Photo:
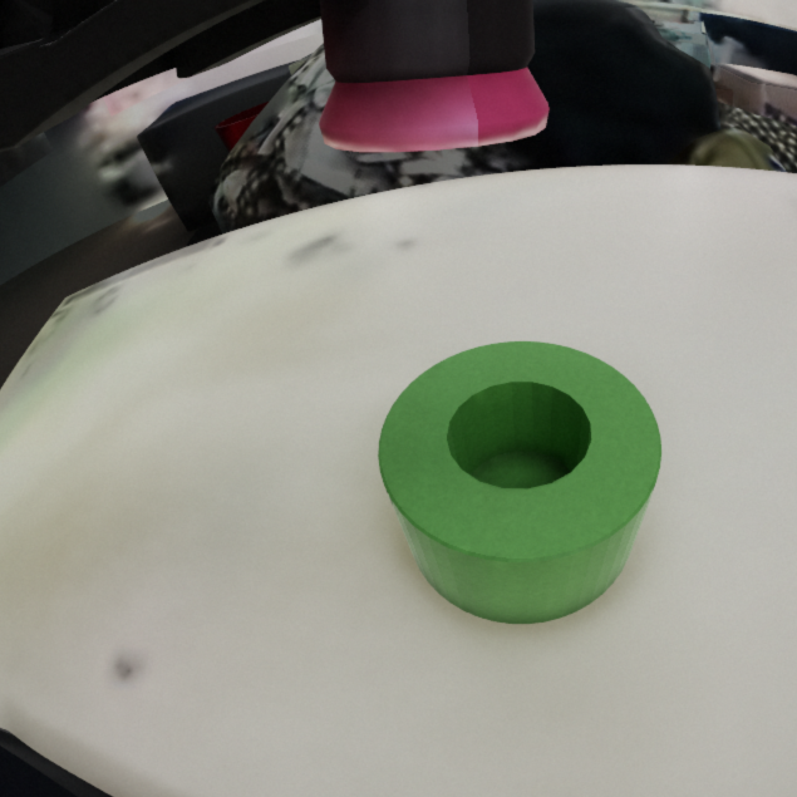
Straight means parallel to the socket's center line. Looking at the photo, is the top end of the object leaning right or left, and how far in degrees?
Right, 5°

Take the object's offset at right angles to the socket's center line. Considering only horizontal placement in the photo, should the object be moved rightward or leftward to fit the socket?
It should be moved rightward.

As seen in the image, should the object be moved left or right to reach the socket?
Right

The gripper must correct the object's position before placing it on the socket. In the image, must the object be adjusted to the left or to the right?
To the right

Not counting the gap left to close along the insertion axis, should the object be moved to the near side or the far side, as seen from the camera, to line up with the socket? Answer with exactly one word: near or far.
far

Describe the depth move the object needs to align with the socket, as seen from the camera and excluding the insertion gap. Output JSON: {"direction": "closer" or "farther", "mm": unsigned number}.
{"direction": "farther", "mm": 1.9}

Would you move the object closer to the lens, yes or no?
No
